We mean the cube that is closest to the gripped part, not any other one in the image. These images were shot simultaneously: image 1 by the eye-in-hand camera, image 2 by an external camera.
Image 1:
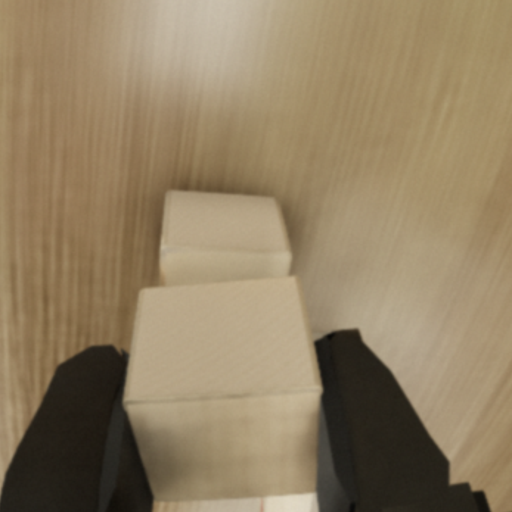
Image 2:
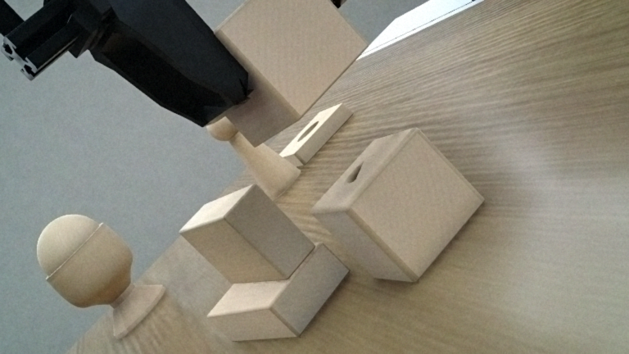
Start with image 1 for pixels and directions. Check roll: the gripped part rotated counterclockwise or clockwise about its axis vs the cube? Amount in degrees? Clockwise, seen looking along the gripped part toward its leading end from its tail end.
Counterclockwise, 10°

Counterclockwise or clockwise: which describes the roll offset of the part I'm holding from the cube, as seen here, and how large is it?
Counterclockwise, 10°.

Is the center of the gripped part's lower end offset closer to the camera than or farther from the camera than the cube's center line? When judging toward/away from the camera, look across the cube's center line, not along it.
Closer

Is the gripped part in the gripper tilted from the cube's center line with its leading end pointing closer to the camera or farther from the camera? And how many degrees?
0°

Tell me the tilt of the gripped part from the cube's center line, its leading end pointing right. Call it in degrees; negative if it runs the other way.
1
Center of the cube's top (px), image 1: (222, 300)
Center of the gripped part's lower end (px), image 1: (226, 339)
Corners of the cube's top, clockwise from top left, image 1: (160, 246), (294, 253), (277, 346), (157, 341)
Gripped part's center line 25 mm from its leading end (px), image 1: (230, 434)
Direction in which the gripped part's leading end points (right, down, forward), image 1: [0.00, -0.58, 0.81]
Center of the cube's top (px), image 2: (360, 169)
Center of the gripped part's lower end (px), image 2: (310, 98)
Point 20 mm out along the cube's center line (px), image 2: (311, 119)
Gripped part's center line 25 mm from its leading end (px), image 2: (246, 28)
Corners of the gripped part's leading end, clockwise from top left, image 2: (320, 78), (371, 44), (299, 121), (253, 148)
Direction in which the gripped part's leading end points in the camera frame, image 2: [0.68, 0.71, 0.17]
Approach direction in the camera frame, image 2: [0.69, 0.70, 0.18]
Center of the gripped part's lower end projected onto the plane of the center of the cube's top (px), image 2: (374, 165)
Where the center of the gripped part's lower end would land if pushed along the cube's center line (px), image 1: (222, 269)
